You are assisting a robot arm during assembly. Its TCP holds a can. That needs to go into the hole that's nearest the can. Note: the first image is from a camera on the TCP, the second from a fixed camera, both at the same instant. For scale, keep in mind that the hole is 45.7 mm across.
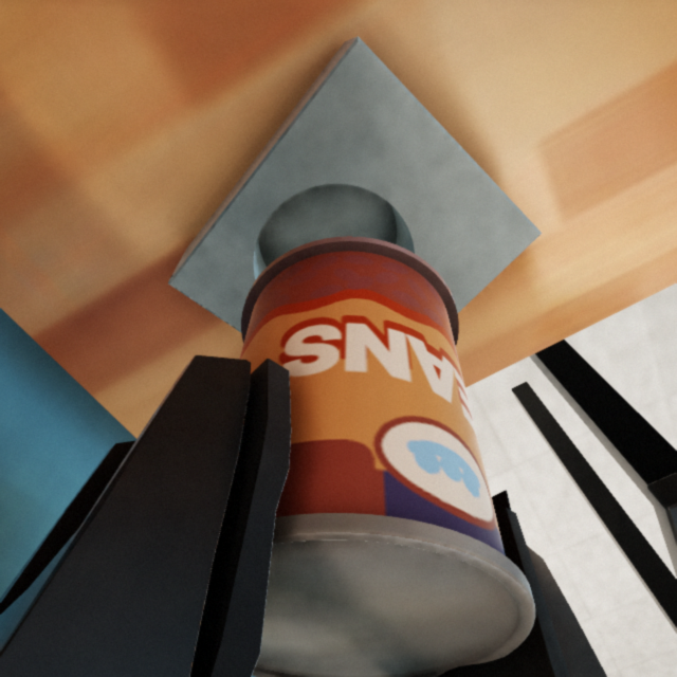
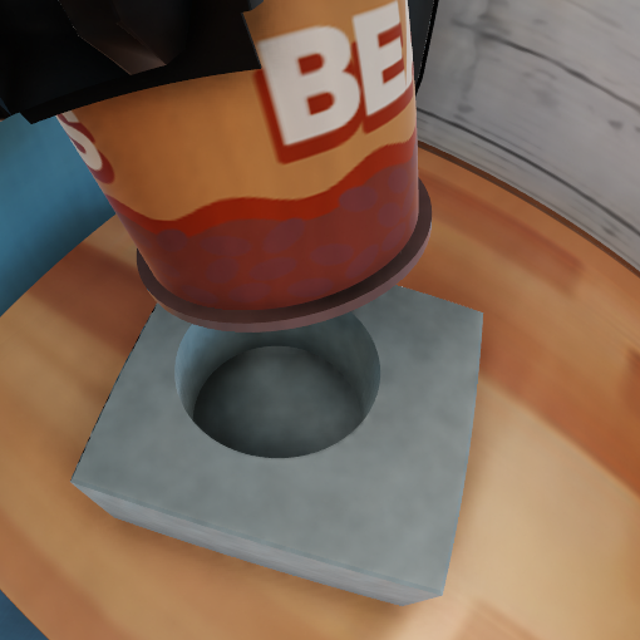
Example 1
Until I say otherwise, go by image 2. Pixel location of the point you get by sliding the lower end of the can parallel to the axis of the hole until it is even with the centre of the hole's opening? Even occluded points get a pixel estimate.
(278, 360)
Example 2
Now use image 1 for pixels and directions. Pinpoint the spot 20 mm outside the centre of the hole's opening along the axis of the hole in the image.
(342, 295)
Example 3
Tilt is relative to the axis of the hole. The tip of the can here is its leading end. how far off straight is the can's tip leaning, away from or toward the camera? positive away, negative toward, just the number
-9°
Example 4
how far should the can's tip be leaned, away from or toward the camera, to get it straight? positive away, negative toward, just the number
+9°
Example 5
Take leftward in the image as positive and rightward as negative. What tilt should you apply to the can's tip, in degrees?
9°
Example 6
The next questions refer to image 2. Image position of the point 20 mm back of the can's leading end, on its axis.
(245, 105)
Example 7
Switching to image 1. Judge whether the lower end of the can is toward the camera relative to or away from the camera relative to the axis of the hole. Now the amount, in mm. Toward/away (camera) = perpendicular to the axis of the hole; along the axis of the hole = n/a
toward, 0.4 mm
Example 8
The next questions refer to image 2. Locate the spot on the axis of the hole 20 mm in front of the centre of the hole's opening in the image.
(278, 303)
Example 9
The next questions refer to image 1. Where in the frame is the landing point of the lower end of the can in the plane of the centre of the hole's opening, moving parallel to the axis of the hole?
(333, 265)
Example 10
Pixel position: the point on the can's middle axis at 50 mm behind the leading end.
(345, 566)
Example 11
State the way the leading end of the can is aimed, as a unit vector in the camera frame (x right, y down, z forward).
[0.03, -0.63, 0.77]
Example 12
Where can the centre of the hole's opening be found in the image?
(335, 266)
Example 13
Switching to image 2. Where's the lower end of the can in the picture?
(279, 218)
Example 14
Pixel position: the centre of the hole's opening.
(277, 361)
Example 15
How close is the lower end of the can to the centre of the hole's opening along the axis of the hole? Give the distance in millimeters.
40.2 mm
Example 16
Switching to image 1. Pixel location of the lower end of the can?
(349, 332)
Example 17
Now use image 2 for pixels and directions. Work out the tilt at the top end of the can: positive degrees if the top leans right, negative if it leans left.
-12°
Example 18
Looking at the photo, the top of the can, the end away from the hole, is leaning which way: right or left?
left
